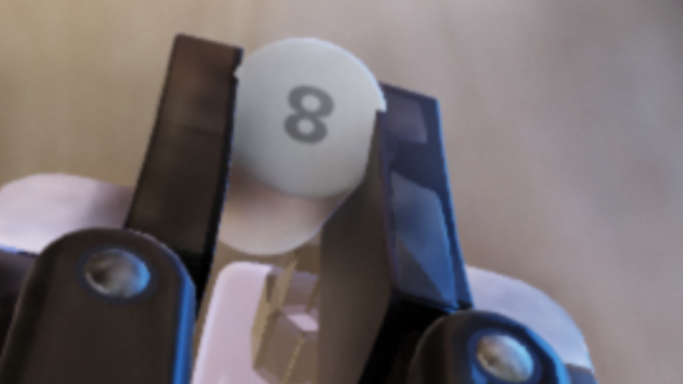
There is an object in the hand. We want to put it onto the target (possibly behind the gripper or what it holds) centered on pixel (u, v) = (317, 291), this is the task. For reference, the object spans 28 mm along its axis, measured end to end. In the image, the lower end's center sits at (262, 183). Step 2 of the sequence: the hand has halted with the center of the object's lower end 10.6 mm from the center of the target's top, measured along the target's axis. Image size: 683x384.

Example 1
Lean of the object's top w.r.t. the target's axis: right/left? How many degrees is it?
7° right
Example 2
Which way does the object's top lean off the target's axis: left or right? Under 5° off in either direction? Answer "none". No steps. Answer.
right
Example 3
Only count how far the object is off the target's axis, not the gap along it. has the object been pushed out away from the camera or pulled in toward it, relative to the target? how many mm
pushed out away from the camera, 7.5 mm
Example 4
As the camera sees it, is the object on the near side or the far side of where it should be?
the far side
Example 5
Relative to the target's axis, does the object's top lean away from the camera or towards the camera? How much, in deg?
8° towards
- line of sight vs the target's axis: 21°
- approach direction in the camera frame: [-0.18, 0.52, 0.84]
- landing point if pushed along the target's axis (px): (255, 217)
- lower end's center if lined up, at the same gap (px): (328, 261)
